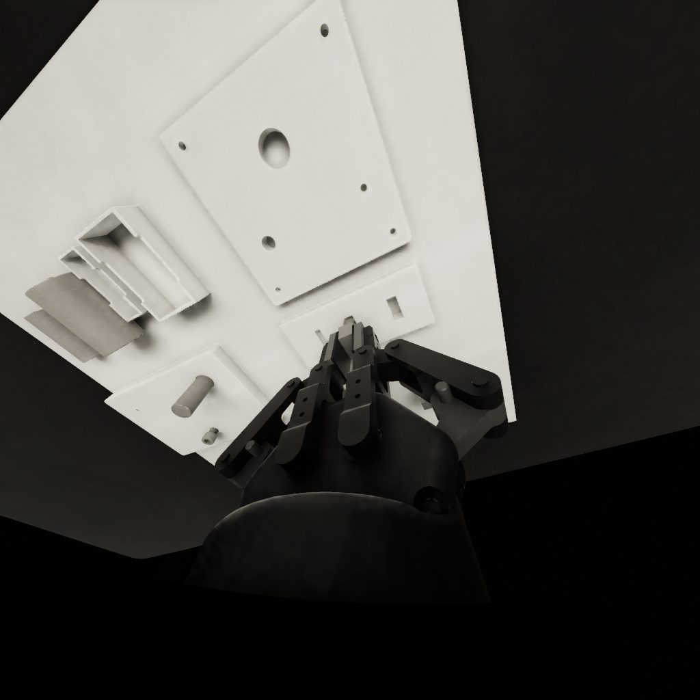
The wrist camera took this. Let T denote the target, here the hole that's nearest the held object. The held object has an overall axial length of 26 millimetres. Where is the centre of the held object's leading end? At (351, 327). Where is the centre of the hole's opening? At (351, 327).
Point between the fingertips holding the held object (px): (351, 342)
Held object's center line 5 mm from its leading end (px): (351, 331)
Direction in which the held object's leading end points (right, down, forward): [0.00, -0.61, 0.79]
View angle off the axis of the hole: 28 degrees
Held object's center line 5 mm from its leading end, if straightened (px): (351, 330)
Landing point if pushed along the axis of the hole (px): (351, 327)
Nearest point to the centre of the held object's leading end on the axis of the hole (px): (351, 328)
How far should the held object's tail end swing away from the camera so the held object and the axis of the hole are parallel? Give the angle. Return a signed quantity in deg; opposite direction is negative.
-4
